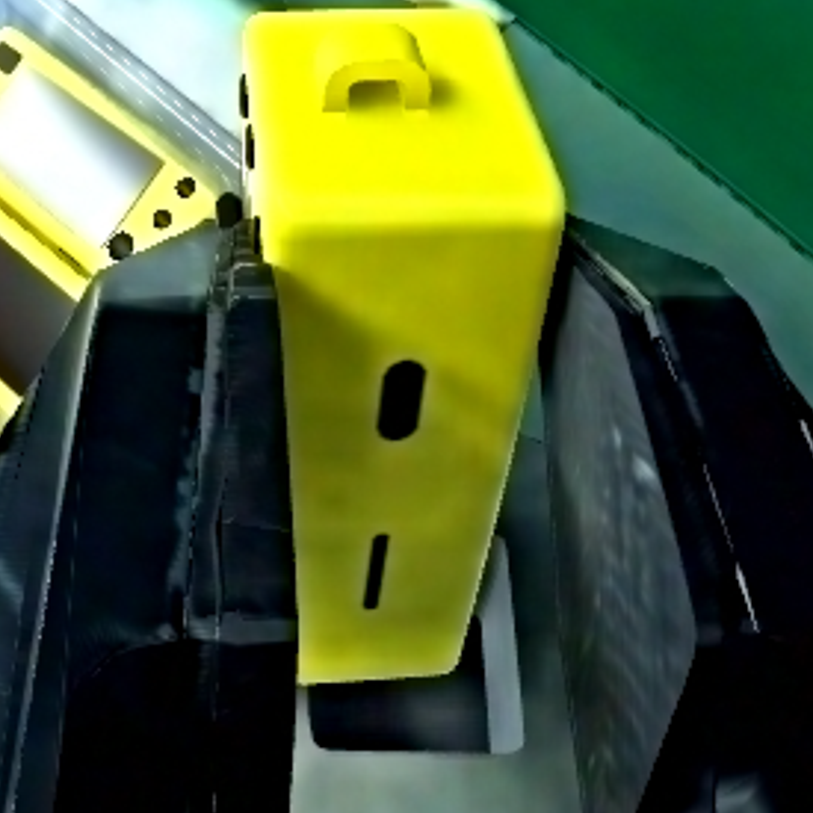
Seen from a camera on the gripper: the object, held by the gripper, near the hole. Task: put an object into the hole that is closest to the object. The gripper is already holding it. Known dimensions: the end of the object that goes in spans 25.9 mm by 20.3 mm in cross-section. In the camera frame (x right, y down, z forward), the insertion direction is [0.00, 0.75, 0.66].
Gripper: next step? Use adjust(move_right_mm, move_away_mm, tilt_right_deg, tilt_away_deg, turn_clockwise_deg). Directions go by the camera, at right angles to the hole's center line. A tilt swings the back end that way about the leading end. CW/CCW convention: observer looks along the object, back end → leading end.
adjust(8.2, -4.0, 1, 0, 6)
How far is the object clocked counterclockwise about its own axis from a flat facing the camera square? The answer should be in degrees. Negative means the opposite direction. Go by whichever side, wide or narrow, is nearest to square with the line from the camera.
12
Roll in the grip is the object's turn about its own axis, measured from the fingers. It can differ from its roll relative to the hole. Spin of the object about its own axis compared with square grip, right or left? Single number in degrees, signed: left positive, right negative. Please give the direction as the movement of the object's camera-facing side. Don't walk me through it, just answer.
-5
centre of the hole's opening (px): (413, 635)
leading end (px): (343, 581)
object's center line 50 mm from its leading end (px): (384, 207)
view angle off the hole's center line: 33°
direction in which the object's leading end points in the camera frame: [0.03, 0.75, 0.66]
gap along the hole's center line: 1.4 mm
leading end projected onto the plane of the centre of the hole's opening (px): (341, 589)
